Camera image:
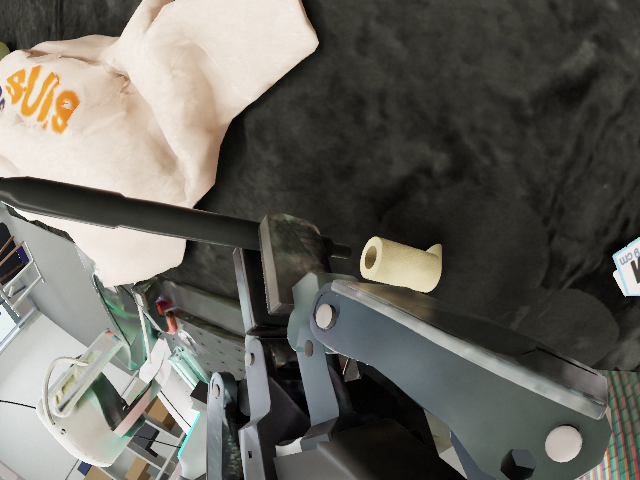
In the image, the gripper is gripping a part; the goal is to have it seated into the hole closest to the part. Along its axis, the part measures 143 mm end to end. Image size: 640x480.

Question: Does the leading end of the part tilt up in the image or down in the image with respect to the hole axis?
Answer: Up
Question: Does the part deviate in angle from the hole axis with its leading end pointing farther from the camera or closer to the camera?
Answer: Farther
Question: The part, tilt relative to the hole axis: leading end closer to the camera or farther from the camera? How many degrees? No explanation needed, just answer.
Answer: 22° farther
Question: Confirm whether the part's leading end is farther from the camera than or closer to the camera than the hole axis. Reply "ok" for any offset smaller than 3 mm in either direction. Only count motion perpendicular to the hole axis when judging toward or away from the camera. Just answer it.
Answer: ok
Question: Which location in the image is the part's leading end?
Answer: (346, 251)
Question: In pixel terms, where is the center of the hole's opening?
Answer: (370, 257)
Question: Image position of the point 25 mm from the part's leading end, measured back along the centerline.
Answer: (301, 244)
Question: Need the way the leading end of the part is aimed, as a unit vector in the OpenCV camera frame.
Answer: [0.76, 0.15, 0.63]
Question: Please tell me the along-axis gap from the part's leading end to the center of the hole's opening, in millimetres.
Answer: 12.3
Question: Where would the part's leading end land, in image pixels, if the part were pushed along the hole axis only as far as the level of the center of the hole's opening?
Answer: (370, 258)
